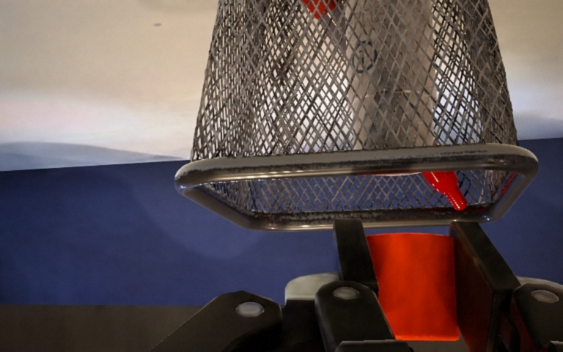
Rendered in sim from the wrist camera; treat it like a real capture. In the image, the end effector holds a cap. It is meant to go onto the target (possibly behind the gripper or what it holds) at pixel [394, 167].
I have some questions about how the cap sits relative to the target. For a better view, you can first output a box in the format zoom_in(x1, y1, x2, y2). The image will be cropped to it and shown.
zoom_in(260, 40, 560, 340)
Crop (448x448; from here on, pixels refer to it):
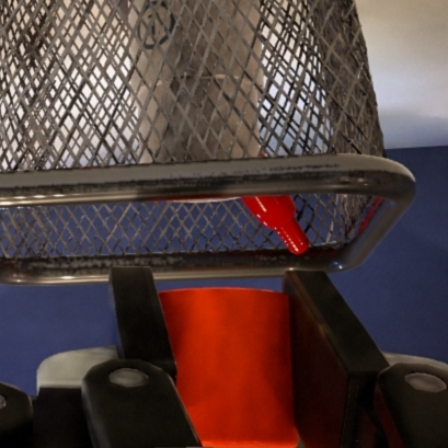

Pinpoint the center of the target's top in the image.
[200, 190]

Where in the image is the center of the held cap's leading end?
[212, 299]

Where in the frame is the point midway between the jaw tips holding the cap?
[211, 323]

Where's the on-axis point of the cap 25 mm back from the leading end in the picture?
[217, 446]

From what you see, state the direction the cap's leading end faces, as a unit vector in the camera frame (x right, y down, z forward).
[0.01, -0.97, 0.24]

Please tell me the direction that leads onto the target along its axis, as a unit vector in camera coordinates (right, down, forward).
[-0.01, -0.98, 0.21]

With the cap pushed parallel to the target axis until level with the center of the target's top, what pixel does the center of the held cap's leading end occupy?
[206, 169]

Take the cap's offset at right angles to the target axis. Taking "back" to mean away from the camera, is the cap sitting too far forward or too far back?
too far forward

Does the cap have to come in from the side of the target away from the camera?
No

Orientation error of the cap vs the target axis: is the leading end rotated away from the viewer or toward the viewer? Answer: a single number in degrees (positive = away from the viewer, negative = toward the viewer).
2

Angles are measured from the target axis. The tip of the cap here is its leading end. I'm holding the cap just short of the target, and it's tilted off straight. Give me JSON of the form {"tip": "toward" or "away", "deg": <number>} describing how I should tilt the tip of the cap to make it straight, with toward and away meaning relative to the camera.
{"tip": "toward", "deg": 2}

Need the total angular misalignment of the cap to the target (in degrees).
2 degrees
